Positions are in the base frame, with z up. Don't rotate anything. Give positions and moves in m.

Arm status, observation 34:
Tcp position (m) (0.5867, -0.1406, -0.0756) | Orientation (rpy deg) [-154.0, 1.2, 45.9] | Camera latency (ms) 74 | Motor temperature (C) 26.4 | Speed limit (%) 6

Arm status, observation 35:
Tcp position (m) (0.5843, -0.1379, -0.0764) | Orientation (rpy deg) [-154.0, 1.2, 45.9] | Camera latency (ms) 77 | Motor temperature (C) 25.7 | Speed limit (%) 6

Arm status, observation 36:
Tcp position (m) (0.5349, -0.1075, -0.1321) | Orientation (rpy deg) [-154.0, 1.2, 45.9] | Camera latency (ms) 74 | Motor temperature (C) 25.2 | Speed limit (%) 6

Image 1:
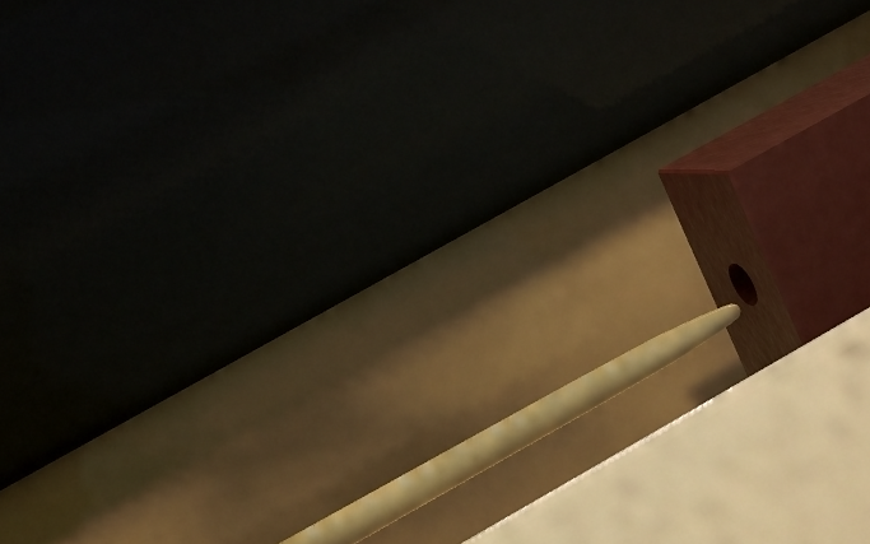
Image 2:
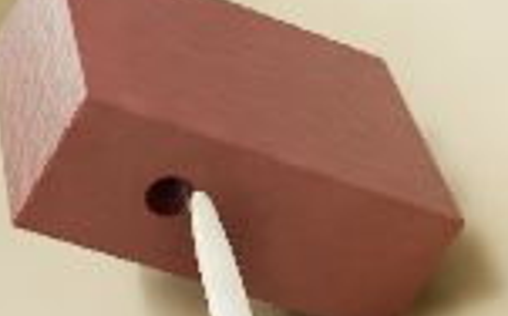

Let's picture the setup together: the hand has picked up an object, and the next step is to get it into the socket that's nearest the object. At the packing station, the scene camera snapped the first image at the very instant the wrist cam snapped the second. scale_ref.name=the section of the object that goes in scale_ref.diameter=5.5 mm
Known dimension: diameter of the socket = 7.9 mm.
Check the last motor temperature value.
25.2 C
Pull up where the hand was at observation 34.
(0.5867, -0.1406, -0.0756)
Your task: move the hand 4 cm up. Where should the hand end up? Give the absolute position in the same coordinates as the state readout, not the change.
(0.5349, -0.1075, -0.0921)
